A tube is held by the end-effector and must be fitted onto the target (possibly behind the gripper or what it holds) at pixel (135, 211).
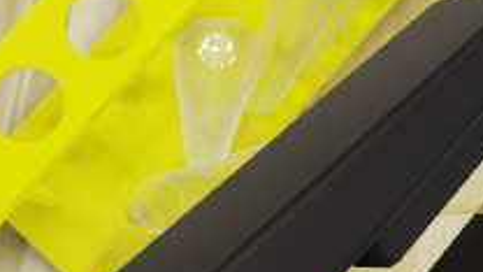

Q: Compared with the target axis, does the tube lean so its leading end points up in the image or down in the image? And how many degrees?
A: 0°
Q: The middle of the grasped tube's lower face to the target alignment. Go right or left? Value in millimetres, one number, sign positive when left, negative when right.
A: 7
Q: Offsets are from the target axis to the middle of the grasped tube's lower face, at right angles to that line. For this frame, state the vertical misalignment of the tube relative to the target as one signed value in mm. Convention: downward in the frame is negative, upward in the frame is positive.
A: +2 mm
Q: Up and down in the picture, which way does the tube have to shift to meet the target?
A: Down
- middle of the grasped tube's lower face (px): [159, 204]
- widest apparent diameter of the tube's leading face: 56 px
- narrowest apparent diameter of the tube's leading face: 52 px
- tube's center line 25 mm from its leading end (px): [196, 198]
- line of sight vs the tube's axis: 20°
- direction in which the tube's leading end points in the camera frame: [-0.35, 0.15, 0.92]
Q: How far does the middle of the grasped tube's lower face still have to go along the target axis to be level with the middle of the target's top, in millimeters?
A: Can't tell exactly when looking along the axis: roughly 0 to 21 mm. A side view would help.
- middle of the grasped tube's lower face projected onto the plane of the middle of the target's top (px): [160, 205]
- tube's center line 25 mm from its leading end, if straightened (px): [154, 197]
